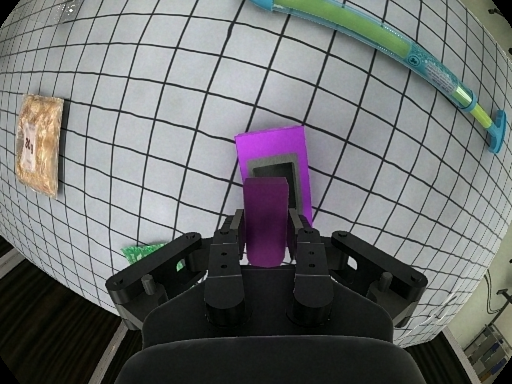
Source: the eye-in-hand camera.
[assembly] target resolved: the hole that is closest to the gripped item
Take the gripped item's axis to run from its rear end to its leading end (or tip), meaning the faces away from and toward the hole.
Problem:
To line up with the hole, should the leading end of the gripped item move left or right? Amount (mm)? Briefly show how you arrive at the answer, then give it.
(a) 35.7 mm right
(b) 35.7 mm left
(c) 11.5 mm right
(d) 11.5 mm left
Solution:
Leading end at (265, 214), hole at (278, 203)
Gap along the axis ≈ 6.9 mm
Pushed straight in, it lands at (265, 210)
Its miss has a component of 13.9 px left
Scale that way ≈ 1.21 px/mm
Offset = 13.9 / 1.21 = 11.5 mm
Answer: c

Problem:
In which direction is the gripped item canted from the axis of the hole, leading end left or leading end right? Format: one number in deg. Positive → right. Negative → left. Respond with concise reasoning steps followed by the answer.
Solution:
Leading end at (265, 214)
30 mm back along its center line: (265, 233)
If it were straight, that would be at (266, 233)
The difference has a component of 0.4 px left
At about 1.49 px/mm, that's 0.4 / 1.49 = 0.3 mm
Its rear end leans asin(0.3 / 30) = 1° that way, so its leading end points right
Answer: 1

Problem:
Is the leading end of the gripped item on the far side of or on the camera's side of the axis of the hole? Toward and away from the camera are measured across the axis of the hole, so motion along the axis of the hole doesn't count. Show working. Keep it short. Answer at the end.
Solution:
Leading end at (265, 214), hole at (278, 203)
Gap along the axis ≈ 6.9 mm
Pushed straight in, it lands at (265, 210)
Its miss has a component of 6.2 px away from the camera
Scale that way ≈ 1.12 px/mm
Offset = 6.2 / 1.12 = 5.5 mm
Answer: far side

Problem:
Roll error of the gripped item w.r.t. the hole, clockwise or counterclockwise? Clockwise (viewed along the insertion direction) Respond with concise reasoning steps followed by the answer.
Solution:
Across its leading end, its midline runs from (245, 214) to (284, 214)
Matched to the hole, that would run from (246, 216) to (284, 211)
So it's rolled about 8° clockwise
Answer: clockwise
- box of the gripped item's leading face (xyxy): [244, 176, 286, 246]
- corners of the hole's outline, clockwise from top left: (251, 167), (293, 161), (300, 234), (264, 239)
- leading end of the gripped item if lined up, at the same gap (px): (278, 206)
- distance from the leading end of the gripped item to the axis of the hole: 12.7 mm
